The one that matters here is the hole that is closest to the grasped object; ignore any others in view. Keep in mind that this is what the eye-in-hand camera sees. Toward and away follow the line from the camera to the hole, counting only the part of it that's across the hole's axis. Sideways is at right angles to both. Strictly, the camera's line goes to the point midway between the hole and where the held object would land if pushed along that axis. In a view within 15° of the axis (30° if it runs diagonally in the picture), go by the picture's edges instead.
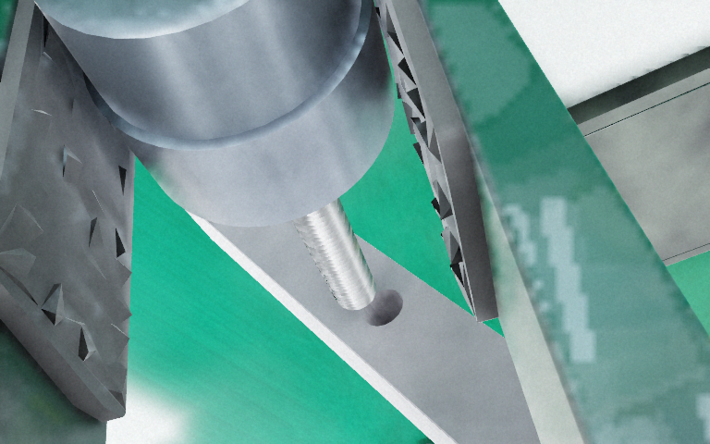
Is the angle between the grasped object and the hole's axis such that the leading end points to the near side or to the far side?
Far side

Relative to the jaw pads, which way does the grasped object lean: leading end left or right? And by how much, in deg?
0 degrees

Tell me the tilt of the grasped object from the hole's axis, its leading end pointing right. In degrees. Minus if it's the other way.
-5

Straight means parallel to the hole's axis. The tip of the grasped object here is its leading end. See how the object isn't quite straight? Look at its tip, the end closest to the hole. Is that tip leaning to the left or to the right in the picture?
Left

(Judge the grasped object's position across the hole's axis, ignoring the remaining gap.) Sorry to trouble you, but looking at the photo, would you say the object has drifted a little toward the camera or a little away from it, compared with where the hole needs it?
toward

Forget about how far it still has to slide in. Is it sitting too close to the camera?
Yes
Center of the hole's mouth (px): (382, 307)
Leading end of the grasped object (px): (354, 289)
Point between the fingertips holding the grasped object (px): (231, 7)
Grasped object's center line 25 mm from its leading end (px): (326, 230)
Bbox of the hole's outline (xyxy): [363, 289, 403, 325]
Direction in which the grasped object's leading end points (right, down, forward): [0.18, 0.44, 0.88]
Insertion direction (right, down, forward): [0.45, 0.62, 0.64]
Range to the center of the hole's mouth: 16.7 cm
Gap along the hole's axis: 11 mm
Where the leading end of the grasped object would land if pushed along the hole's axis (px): (381, 323)
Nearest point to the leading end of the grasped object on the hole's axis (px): (356, 273)
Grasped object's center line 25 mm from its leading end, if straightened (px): (287, 203)
